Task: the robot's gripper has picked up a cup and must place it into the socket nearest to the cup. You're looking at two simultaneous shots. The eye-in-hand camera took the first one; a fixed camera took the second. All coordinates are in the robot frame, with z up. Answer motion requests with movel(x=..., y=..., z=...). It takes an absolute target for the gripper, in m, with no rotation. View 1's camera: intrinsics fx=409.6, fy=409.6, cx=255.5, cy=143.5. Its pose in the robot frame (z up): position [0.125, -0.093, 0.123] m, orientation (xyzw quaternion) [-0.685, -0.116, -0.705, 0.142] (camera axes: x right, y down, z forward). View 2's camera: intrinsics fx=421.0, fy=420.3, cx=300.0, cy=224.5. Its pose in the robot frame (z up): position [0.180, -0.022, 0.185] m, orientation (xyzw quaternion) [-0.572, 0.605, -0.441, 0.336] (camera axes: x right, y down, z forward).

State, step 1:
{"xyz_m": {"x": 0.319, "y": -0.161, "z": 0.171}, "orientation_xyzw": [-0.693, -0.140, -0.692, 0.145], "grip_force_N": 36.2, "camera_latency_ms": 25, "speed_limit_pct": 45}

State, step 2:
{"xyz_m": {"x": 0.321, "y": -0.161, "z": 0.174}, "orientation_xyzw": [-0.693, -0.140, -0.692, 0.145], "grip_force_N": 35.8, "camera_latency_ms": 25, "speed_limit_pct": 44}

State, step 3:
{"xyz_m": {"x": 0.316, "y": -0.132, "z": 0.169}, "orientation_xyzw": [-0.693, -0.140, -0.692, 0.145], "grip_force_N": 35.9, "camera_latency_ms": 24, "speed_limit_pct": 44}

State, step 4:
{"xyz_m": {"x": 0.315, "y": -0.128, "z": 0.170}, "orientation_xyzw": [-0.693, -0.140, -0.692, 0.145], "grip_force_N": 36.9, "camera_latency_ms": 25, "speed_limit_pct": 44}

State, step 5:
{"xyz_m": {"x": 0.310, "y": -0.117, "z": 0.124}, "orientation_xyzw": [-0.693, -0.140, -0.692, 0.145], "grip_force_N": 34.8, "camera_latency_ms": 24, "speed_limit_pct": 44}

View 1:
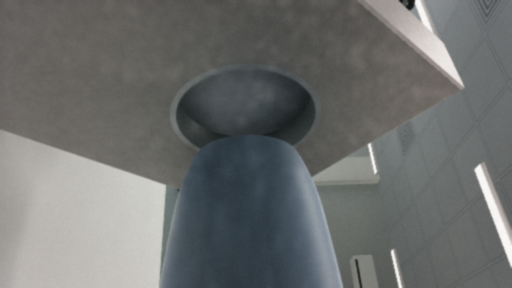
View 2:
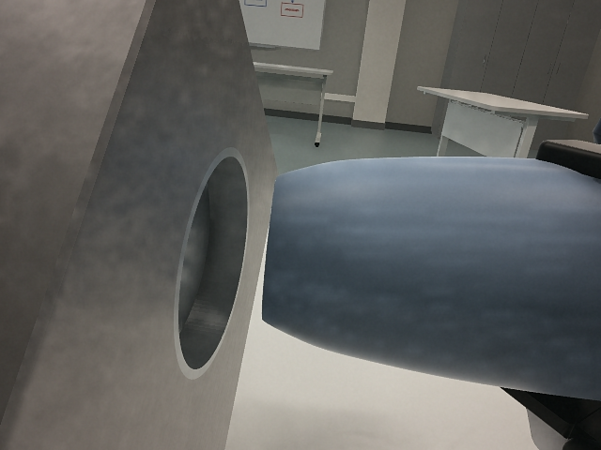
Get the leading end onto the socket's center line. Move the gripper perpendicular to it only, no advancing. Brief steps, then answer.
Now at {"x": 0.310, "y": -0.117, "z": 0.124}
Move by {"x": -0.014, "y": 0.004, "z": 0.000}
x: 0.310 - 0.014 = 0.296
y: -0.117 + 0.004 = -0.113
z: 0.124 + 0.000 = 0.124
Final answer: movel(x=0.296, y=-0.113, z=0.124)
